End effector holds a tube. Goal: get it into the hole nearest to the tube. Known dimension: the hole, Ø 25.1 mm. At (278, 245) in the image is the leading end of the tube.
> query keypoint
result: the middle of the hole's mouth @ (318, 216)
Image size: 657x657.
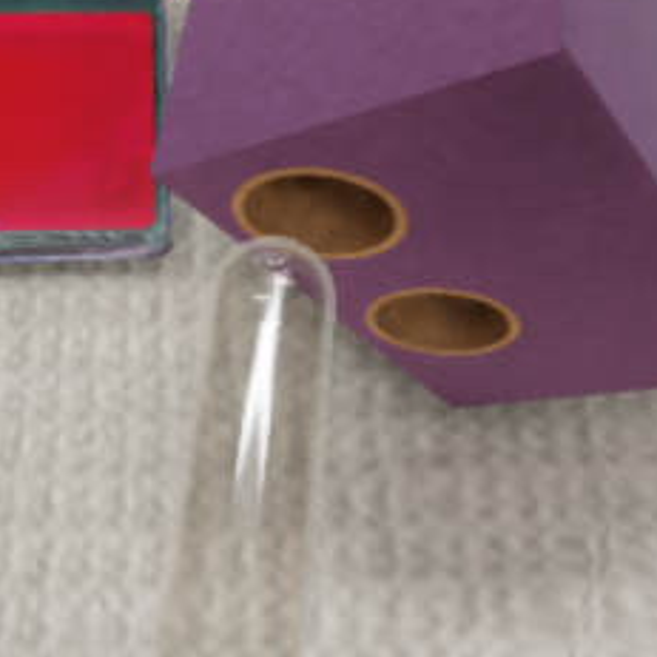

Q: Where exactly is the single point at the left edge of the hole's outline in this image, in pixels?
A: (242, 206)

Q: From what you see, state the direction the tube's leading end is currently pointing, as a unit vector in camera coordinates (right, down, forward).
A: [0.14, -0.83, 0.54]

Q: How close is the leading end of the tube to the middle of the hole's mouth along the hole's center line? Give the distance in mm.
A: 5.4 mm

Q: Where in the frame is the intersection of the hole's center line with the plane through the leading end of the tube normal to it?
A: (315, 245)

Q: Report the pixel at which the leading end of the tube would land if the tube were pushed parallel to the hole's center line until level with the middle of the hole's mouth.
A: (282, 216)

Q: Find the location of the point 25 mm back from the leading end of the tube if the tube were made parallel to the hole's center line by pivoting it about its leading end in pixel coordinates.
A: (257, 391)

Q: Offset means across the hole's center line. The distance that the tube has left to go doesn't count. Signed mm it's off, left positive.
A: 5.8 mm

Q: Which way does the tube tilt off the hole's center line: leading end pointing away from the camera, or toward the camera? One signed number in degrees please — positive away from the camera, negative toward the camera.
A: 0
